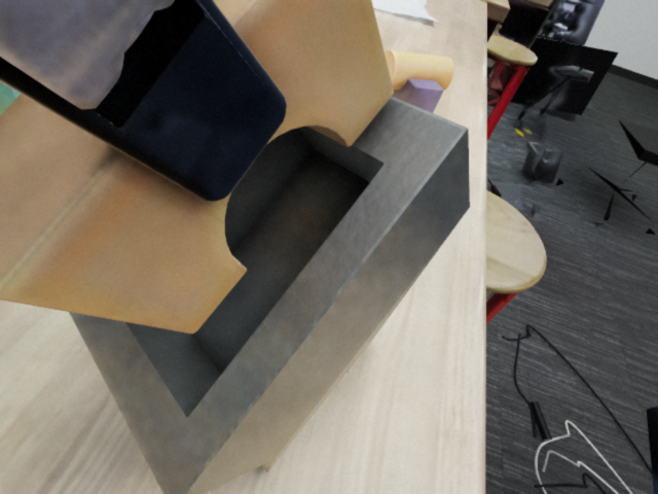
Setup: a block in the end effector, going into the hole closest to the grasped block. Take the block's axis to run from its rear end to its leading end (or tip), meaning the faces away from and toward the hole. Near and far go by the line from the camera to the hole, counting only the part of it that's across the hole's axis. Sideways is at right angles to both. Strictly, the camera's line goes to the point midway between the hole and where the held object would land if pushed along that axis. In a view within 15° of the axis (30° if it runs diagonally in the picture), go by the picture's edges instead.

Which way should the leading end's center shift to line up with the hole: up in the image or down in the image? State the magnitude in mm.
down, 17.4 mm

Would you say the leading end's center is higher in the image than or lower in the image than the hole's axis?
higher

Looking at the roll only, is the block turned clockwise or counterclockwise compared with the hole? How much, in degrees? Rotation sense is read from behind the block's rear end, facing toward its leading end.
counterclockwise, 1°

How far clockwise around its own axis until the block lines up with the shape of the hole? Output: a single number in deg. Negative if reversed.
1

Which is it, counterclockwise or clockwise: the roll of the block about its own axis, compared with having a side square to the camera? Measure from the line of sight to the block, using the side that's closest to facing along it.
counterclockwise

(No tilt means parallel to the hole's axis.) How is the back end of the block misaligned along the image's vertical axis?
Tilted up
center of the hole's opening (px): (239, 246)
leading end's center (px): (252, 177)
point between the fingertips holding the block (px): (195, 119)
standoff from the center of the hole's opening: 4.5 mm
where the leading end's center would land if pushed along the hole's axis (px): (261, 185)
